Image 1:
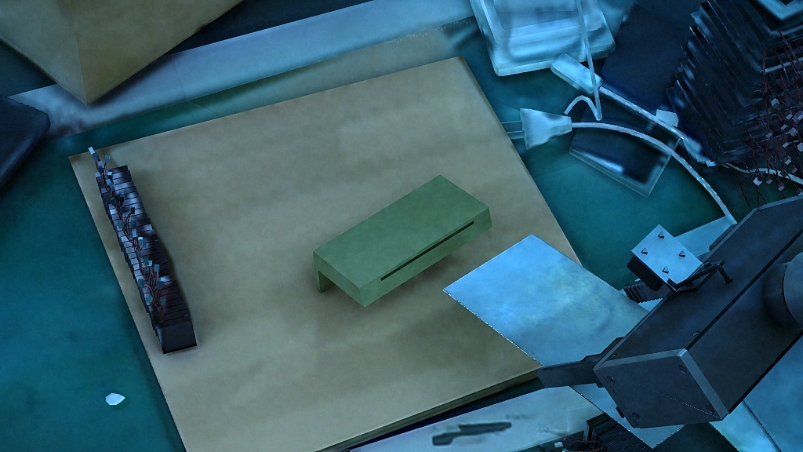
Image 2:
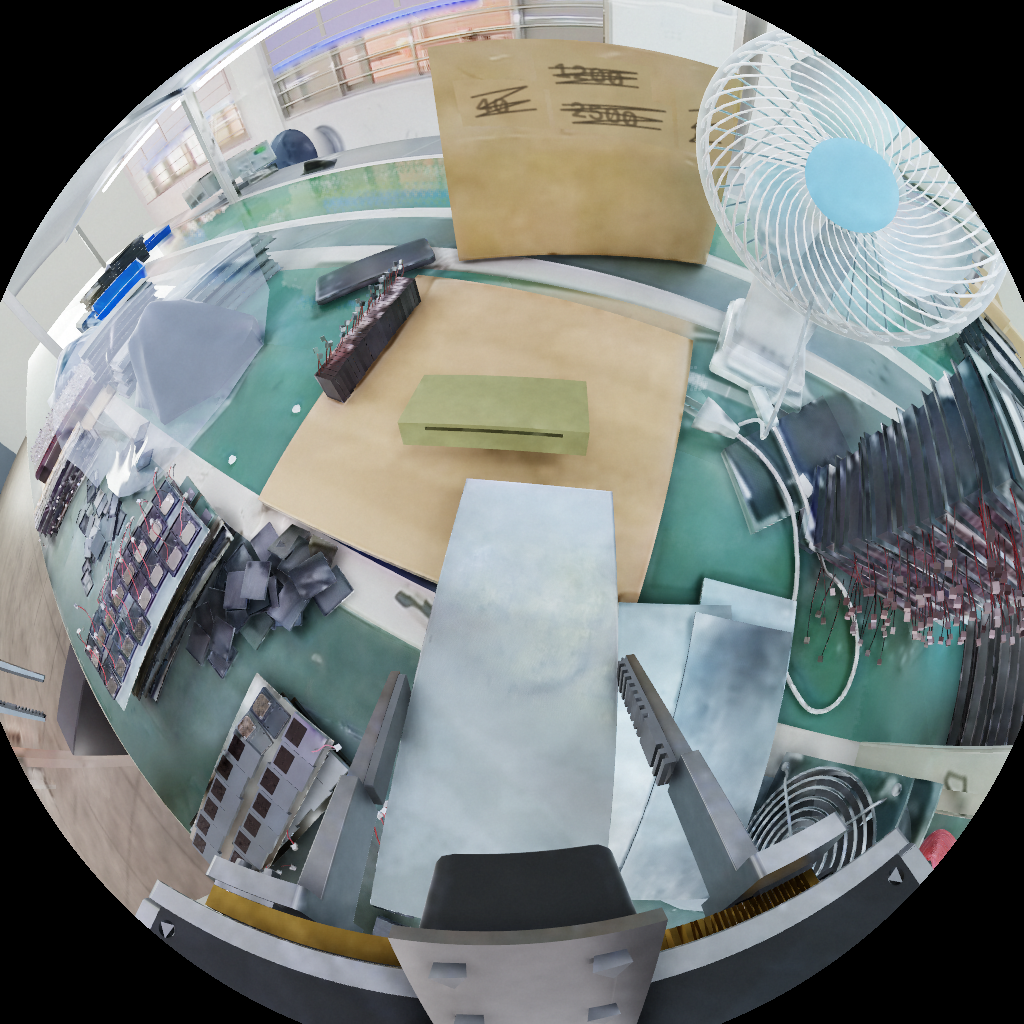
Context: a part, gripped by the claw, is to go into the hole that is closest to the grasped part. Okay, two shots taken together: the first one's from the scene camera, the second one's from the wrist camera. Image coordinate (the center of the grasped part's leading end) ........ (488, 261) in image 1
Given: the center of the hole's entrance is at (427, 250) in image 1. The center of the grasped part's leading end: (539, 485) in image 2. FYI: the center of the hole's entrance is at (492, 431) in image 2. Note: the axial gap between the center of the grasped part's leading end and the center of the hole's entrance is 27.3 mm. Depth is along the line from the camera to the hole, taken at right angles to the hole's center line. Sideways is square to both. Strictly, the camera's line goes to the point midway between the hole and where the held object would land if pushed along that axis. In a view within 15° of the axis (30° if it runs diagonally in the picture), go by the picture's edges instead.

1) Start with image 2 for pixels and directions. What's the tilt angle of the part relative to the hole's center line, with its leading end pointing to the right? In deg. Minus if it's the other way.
0
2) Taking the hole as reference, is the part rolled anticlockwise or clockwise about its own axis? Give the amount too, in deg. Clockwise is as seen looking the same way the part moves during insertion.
1° clockwise
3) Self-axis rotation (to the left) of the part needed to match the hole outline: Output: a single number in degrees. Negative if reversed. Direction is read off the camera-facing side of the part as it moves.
1
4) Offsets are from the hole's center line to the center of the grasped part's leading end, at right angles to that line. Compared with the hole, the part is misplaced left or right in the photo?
Right
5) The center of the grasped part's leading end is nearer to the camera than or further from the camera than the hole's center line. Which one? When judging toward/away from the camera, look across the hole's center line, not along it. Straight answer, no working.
Further
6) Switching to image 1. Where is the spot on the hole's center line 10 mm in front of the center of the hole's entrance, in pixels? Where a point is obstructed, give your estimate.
(436, 256)
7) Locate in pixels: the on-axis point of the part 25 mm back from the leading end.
(511, 277)
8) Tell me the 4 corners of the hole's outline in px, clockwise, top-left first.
(380, 278), (473, 220), (474, 223), (381, 281)
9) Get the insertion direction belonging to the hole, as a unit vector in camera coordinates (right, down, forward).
[-0.58, -0.42, 0.69]
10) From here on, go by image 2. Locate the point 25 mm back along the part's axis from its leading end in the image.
(535, 521)
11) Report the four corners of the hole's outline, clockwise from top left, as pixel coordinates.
(424, 426), (563, 434), (562, 437), (425, 430)
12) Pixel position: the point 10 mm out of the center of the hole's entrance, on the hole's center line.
(489, 442)
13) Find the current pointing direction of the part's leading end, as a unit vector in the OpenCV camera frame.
[0.12, -0.76, 0.64]
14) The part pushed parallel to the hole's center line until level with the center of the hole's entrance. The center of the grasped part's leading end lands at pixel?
(542, 451)
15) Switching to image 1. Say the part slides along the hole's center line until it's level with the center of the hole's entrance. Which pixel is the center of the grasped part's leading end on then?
(464, 244)
